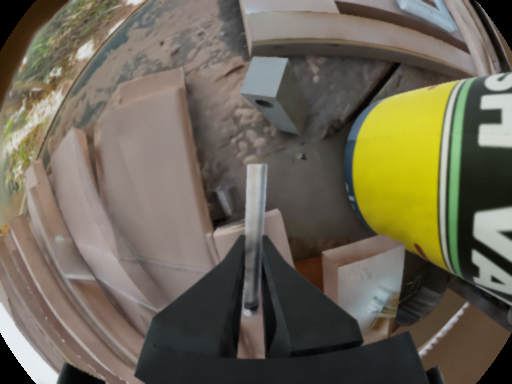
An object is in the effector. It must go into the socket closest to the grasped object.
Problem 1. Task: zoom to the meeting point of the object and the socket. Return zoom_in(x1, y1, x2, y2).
zoom_in(180, 30, 380, 230)
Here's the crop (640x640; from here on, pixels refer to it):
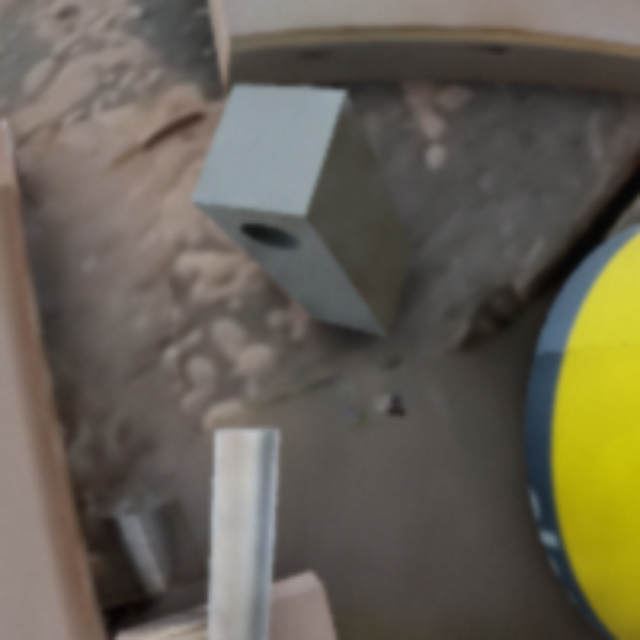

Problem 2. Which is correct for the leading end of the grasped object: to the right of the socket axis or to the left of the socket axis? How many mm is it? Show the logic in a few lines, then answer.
Leading end at (247, 426), socket at (270, 236)
Gap along the axis ≈ 36.3 mm
Pushed straight in, it lands at (310, 226)
Its miss has a component of 34.3 px to the right
Scale that way ≈ 5.58 px/mm
Offset = 34.3 / 5.58 = 6.1 mm
Answer: 6.1 mm right

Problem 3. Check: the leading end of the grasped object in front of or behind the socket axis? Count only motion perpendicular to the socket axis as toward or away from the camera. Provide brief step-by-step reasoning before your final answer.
Leading end at (247, 426), socket at (270, 236)
Gap along the axis ≈ 36.3 mm
Pushed straight in, it lands at (310, 226)
Its miss has a component of 21.1 px toward the viewer
Scale that way ≈ 1.74 px/mm
Offset = 21.1 / 1.74 = 12.1 mm
Answer: in front
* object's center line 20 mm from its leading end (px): (243, 546)
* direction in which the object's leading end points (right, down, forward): [0.04, -0.99, -0.11]
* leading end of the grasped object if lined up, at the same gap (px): (213, 417)
